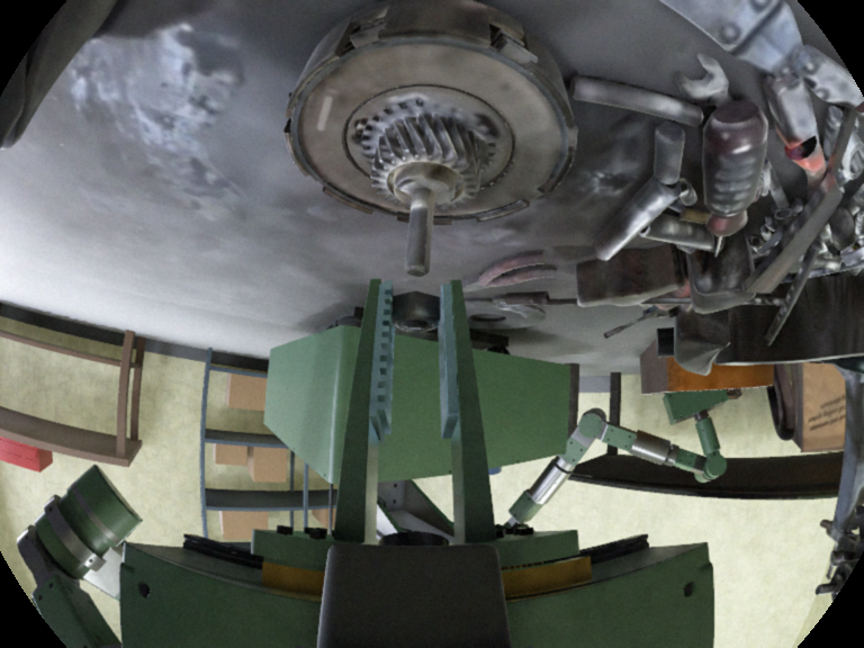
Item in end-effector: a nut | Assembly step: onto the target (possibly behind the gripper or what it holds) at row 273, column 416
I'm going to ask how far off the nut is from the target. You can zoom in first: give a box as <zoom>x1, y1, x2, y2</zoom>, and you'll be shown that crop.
<zoom>370, 230, 490, 350</zoom>
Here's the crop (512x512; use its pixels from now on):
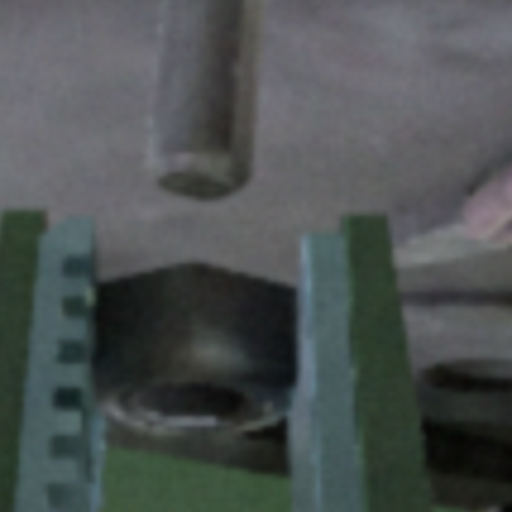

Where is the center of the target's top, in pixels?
[197, 186]

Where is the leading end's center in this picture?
[192, 310]

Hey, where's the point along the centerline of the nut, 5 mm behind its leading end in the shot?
[192, 366]

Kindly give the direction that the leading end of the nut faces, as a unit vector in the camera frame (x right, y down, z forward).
[-0.01, -0.94, 0.33]

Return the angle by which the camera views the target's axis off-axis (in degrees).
70°

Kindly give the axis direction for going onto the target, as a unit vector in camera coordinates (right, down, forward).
[0.07, -0.98, 0.20]

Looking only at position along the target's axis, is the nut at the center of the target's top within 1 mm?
No

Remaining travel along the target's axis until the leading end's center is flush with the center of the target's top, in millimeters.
11.2 mm

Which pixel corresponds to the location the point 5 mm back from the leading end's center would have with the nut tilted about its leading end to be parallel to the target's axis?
[188, 369]

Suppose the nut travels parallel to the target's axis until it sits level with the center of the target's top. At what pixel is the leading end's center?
[203, 184]

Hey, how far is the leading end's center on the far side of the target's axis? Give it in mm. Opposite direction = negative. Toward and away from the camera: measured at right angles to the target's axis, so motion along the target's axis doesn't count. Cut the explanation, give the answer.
-0.5

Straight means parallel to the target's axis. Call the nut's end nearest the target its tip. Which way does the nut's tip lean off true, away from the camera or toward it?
Away

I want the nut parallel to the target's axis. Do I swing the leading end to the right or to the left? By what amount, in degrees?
Right, 4°

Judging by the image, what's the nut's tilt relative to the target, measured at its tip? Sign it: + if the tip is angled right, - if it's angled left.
-4°

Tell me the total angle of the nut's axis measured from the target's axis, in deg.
9°
